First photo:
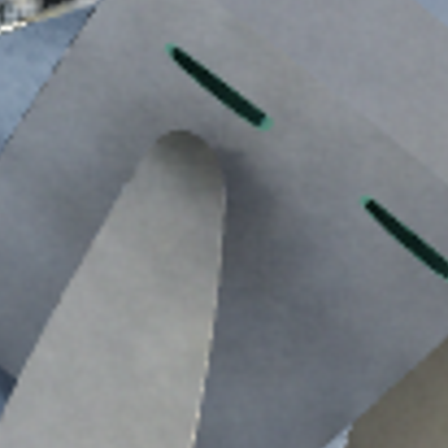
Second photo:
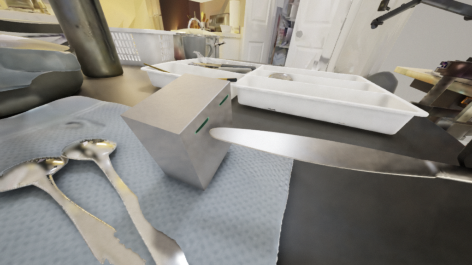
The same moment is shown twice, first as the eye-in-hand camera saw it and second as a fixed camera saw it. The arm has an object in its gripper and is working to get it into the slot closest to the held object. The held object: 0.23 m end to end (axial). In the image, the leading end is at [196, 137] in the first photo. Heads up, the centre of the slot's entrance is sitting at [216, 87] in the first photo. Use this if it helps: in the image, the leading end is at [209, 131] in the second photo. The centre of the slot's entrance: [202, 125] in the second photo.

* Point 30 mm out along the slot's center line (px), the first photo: [121, 211]
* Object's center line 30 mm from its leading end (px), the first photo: [140, 317]
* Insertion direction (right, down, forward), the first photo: [0.40, -0.60, 0.70]
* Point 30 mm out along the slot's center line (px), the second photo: [253, 140]
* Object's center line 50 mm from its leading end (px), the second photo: [296, 146]
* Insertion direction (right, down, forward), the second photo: [-0.92, -0.26, 0.29]
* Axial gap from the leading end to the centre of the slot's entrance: 3 mm
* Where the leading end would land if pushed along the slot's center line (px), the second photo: [205, 130]
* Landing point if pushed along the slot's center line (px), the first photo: [203, 127]
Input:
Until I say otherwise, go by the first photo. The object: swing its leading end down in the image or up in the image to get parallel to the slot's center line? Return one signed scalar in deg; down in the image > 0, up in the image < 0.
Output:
9
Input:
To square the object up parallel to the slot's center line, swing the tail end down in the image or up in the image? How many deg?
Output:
Up, 9°
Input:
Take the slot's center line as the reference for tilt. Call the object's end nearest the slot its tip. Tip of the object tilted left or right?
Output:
Left
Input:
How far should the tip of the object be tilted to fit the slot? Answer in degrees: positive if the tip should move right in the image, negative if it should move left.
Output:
+8°
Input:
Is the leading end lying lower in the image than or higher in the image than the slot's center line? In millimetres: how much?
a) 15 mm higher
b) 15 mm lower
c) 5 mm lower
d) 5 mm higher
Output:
c
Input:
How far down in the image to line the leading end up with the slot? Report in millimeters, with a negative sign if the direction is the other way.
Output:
-5
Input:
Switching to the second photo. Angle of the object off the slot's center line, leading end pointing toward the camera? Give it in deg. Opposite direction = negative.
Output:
10
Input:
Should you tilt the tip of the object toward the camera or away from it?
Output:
away
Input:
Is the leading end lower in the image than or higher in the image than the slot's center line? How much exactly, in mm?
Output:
Lower, 2 mm
